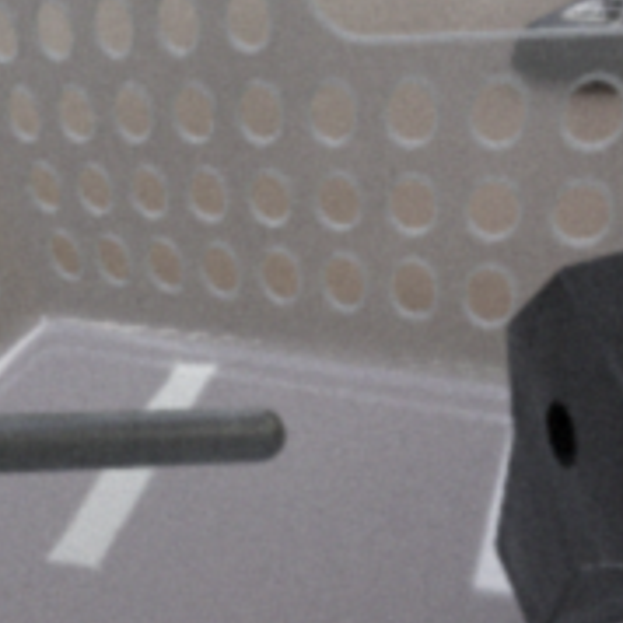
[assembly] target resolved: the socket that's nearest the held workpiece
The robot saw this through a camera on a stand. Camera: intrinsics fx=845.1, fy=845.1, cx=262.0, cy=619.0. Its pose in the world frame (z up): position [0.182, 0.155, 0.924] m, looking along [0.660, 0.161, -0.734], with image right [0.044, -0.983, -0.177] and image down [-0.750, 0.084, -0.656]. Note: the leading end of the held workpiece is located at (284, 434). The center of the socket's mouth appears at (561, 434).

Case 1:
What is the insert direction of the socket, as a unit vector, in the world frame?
[0.23, -0.97, 0.00]
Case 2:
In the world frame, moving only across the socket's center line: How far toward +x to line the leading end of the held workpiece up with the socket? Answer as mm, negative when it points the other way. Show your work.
Move toward the bottom of the picture ≈ 6.3 mm, along [-0.60, -0.14, -0.79]
Move away from the viewer ≈ -3.5 mm, along [0.77, 0.18, -0.61]
x: 6.3 × -0.6 + -3.5 × 0.77 = -6.5 mm
=> -6.5
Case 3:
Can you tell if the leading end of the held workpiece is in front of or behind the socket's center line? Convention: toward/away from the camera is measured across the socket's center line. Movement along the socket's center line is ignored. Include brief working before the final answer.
Leading end at (284, 434), socket at (561, 434)
Gap along the axis ≈ 23.7 mm
Pushed straight in, it lands at (533, 369)
Its miss has a component of 14.5 px away from the viewer
Scale that way ≈ 4.16 px/mm
Offset = 14.5 / 4.16 = 3.5 mm
=> behind
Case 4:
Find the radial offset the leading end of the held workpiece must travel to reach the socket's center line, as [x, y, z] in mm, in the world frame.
[-6.4, -1.5, -2.8]
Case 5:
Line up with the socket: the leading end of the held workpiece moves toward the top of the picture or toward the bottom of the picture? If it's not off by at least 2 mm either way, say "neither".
down
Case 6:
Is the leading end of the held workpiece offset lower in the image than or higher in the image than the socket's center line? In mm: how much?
higher, 6.3 mm
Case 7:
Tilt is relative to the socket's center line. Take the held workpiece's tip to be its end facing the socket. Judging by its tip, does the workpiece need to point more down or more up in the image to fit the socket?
up
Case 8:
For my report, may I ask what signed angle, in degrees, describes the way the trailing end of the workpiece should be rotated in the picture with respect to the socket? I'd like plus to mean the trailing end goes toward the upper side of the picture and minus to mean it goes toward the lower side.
-11°
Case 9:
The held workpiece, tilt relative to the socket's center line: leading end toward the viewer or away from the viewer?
away
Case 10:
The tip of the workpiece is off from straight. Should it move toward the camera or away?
toward
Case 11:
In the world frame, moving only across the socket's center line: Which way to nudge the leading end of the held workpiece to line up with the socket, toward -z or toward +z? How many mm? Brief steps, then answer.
Move toward the bottom of the picture ≈ 6.3 mm, along [-0.60, -0.14, -0.79]
Move away from the viewer ≈ -3.5 mm, along [0.77, 0.18, -0.61]
z: 6.3 × -0.79 + -3.5 × -0.61 = -2.8 mm
=> -z, 2.8 mm
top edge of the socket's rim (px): (554, 400)
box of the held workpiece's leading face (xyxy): [278, 408, 291, 459]
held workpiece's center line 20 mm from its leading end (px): (63, 442)
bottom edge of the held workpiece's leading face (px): (286, 459)
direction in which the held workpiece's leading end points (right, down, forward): [0.97, -0.09, 0.23]
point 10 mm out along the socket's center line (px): (452, 462)
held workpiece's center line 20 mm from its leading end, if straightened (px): (75, 489)
